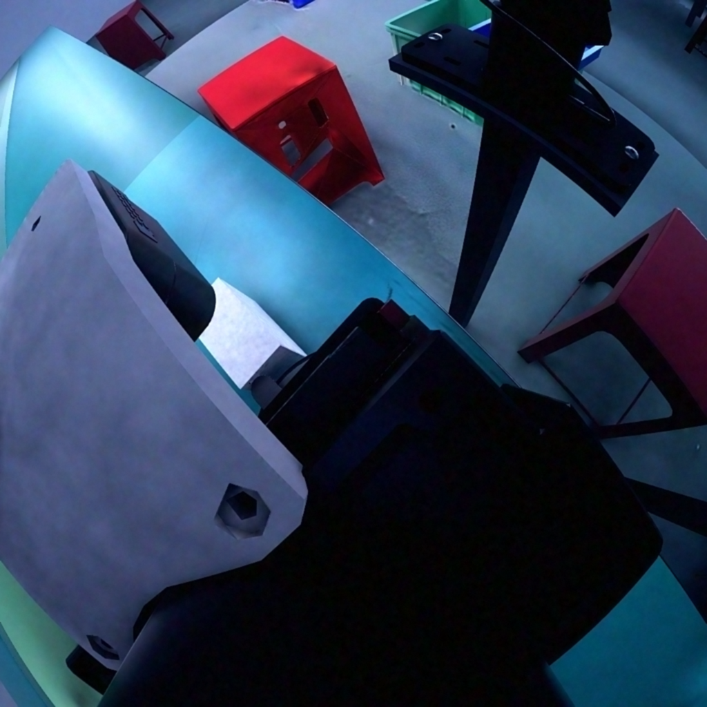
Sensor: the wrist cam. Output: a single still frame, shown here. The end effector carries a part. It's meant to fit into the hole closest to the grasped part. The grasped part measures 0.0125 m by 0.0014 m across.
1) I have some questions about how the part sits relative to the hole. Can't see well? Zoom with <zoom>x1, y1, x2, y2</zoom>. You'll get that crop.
<zoom>220, 330, 320, 430</zoom>
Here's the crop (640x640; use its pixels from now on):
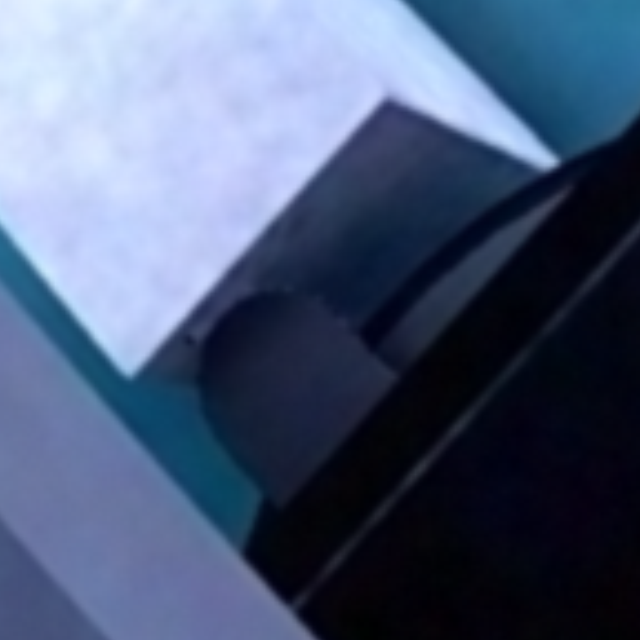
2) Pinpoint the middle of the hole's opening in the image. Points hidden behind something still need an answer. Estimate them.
[251, 275]
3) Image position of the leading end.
[226, 316]
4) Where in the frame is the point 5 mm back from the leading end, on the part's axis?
[268, 365]
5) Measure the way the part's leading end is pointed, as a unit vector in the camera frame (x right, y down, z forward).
[-0.69, -0.64, 0.33]
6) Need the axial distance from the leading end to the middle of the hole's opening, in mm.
0.6
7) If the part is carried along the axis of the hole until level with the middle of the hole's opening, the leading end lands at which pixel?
[221, 310]
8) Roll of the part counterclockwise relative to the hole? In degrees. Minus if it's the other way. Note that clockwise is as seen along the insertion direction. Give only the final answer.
-3
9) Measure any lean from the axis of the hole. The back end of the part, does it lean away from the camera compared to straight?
No
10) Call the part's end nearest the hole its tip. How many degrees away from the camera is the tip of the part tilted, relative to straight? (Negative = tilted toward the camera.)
5°
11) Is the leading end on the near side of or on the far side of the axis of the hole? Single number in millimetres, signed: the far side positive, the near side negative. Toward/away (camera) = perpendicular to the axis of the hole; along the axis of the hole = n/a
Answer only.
1.1
